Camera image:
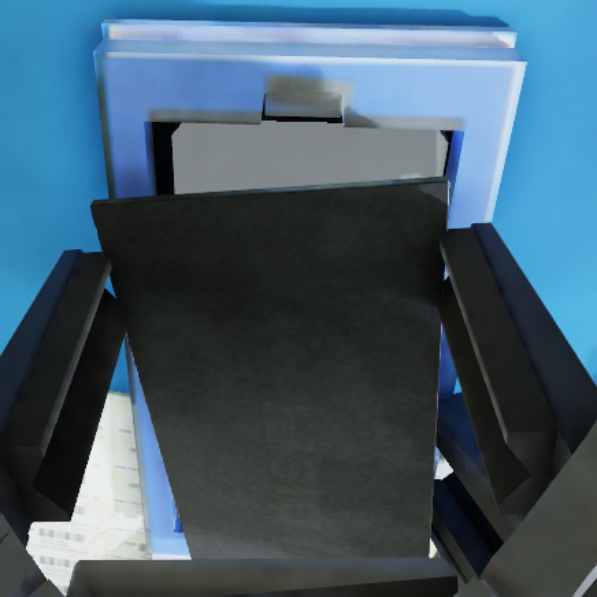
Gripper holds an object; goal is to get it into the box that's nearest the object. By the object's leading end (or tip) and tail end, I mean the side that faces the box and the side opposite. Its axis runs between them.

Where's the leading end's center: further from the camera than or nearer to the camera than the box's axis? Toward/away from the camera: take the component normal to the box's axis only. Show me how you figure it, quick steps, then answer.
Leading end at x=293, y=437, box at x=289, y=368
Gap along the axis ≈ 22.1 mm
Pushed straight in, it lands at x=293, y=377
Its miss has a component of 9.6 px further from the camera
Scale that way ≈ 2.29 px/mm
Offset = 9.6 / 2.29 = 4.2 mm
Final answer: further

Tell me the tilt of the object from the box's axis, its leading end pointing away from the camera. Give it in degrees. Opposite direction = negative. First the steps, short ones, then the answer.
If it were straight, the object would be seen about 51° from end-on
It's seen about 54° from end-on
Its tail end leans 54 - 51 = 3° further from the camera, so its leading end points nearer to the camera
Final answer: -3

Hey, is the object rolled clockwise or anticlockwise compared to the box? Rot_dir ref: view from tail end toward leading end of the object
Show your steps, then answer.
Across its leading end, its midline runs from x=159, y=440 to x=434, y=433
Matched to the box, that would run from x=157, y=430 to x=433, y=444
So it's rolled about 7° anticlockwise
Final answer: anticlockwise

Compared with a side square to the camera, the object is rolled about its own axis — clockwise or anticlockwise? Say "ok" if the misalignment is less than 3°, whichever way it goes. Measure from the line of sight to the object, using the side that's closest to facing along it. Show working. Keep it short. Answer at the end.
Across its leading end, its midline runs from x=159, y=440 to x=434, y=433
Square to the camera, that would run from x=157, y=434 to x=434, y=439
So it's rolled about 4° anticlockwise
Final answer: anticlockwise

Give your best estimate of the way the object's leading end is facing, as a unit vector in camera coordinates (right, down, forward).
[0.06, -0.51, 0.86]

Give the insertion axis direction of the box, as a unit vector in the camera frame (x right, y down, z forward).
[0.07, -0.48, 0.88]

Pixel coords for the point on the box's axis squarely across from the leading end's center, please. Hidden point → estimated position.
x=289, y=427
